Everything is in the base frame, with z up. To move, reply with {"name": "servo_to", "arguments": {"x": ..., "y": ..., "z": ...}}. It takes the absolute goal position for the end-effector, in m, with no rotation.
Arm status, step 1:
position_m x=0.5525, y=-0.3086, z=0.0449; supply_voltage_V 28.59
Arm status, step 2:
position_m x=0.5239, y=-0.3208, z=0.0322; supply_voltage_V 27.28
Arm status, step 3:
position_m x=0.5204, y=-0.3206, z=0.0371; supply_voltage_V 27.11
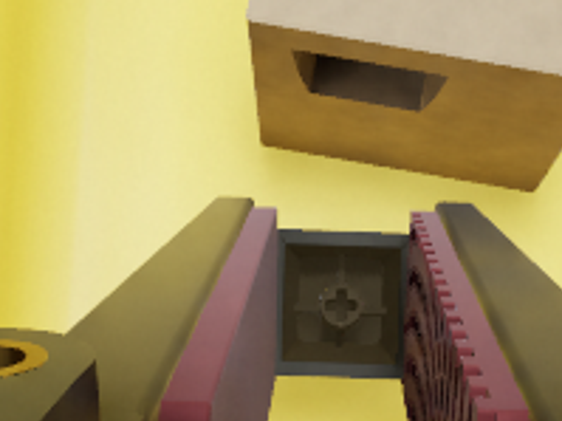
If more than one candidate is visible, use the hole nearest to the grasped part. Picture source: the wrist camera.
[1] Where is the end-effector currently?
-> x=0.5204, y=-0.3206, z=0.0371
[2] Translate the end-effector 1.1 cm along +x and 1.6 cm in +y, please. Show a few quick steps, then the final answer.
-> Now at x=0.5204, y=-0.3206, z=0.0371
Move by x=0.0110, y=0.0160, z=0.0000
x: 0.5204 + 0.0110 = 0.5314
y: -0.3206 + 0.0160 = -0.3046
z: 0.0371 + 0.0000 = 0.0371
Answer: {"name": "servo_to", "arguments": {"x": 0.5314, "y": -0.3046, "z": 0.0371}}
